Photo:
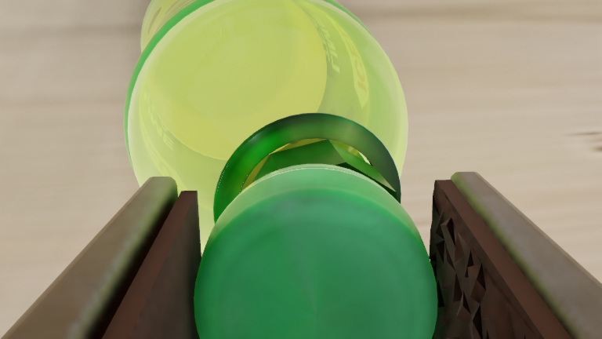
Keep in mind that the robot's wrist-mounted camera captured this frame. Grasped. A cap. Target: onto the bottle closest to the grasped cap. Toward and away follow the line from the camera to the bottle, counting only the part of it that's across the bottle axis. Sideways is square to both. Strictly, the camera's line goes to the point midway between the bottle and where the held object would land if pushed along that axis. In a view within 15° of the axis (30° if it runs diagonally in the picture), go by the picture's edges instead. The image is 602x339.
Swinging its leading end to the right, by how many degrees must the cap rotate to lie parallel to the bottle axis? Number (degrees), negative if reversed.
-8.0
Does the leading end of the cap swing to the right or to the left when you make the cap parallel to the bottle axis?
Left
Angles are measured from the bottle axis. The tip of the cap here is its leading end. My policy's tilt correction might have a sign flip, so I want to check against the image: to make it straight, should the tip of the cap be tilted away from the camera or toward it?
The tip should be tilted toward the camera.
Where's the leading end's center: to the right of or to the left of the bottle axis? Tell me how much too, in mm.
3.5 mm left
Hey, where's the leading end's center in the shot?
[314, 264]
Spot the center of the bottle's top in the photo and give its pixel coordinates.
[328, 240]
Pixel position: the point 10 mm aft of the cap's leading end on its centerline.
[315, 295]
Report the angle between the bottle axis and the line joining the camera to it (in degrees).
28.9
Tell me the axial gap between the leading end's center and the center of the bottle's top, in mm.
7.1
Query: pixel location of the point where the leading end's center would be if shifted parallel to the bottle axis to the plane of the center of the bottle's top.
[304, 242]
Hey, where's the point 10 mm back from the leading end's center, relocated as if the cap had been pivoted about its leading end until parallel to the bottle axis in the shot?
[331, 301]
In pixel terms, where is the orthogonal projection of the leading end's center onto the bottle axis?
[340, 261]
